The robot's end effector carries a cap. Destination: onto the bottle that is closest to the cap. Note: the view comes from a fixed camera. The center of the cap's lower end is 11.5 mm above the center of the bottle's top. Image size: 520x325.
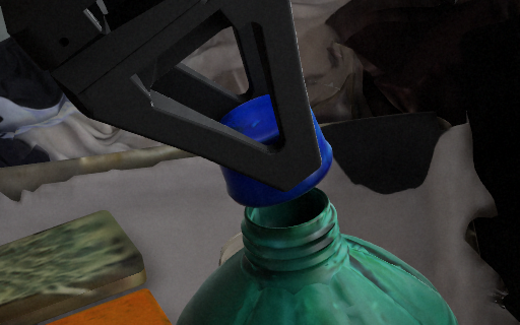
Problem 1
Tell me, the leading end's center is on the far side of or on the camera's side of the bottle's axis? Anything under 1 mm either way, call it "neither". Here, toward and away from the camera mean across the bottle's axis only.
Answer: neither
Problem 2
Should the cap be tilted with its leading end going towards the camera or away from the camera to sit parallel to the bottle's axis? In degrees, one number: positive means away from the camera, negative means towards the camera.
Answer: -1
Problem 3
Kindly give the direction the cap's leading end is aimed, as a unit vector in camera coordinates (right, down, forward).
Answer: [0.35, 0.80, 0.49]
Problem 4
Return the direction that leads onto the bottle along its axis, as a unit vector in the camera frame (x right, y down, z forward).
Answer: [0.14, 0.86, 0.49]
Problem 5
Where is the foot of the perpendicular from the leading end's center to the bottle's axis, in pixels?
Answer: (281, 174)
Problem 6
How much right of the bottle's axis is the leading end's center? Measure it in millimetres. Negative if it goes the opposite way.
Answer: -0.1
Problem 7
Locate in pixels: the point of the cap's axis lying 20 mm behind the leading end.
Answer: (258, 121)
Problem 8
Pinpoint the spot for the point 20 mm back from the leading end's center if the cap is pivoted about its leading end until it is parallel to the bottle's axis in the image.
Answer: (272, 117)
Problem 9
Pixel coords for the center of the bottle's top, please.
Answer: (286, 206)
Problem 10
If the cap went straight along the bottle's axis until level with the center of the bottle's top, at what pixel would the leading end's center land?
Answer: (286, 205)
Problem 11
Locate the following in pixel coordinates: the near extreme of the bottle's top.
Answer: (290, 228)
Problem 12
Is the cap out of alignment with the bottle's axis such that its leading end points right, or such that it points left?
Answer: right
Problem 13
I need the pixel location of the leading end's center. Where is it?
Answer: (281, 174)
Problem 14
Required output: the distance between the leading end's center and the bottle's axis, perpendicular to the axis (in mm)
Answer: 0.4 mm
